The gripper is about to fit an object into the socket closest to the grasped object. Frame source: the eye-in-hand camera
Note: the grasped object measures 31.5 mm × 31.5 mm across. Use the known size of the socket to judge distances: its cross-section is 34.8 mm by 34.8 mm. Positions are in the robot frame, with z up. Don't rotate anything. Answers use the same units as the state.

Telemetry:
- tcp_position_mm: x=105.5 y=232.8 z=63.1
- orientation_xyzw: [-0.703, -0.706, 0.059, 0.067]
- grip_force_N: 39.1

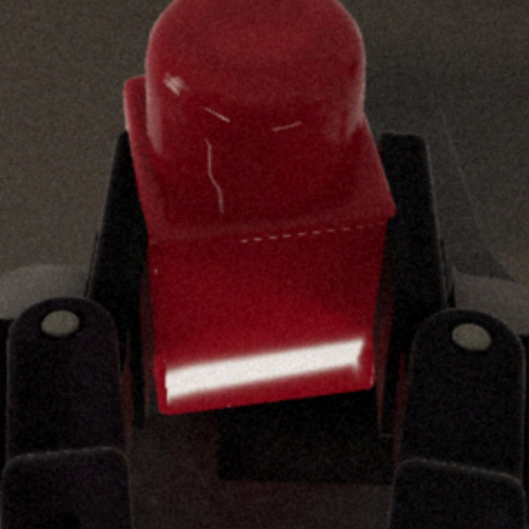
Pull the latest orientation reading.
[-0.703, -0.706, 0.059, 0.067]
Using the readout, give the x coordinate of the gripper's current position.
105.5
